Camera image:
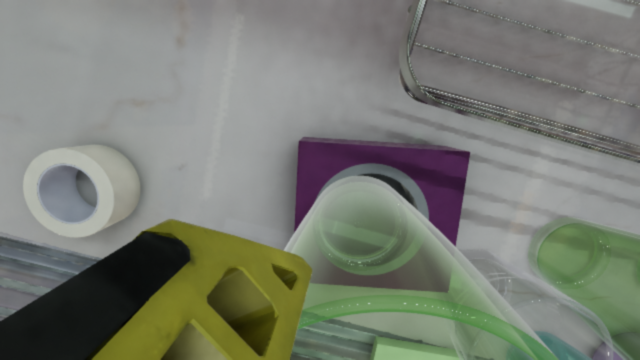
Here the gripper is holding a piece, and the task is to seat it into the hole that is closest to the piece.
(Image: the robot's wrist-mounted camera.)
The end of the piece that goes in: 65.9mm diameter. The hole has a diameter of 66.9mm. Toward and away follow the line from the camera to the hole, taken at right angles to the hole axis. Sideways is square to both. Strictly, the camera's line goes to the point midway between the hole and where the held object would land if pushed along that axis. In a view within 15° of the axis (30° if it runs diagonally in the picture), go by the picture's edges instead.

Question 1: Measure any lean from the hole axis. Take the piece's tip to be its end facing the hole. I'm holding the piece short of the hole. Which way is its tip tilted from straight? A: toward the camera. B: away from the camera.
A
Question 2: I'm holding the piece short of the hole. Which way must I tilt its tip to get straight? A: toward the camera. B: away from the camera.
B
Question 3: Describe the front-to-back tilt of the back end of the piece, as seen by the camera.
Leaning away from the camera
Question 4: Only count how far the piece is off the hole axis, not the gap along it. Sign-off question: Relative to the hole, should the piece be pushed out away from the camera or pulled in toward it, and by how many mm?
Out away from the camera, 8.2 mm
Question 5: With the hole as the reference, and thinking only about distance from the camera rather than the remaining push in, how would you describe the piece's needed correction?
Further from the camera
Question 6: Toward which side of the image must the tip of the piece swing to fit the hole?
Left
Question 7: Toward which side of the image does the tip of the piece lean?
Right
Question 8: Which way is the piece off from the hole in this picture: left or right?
left
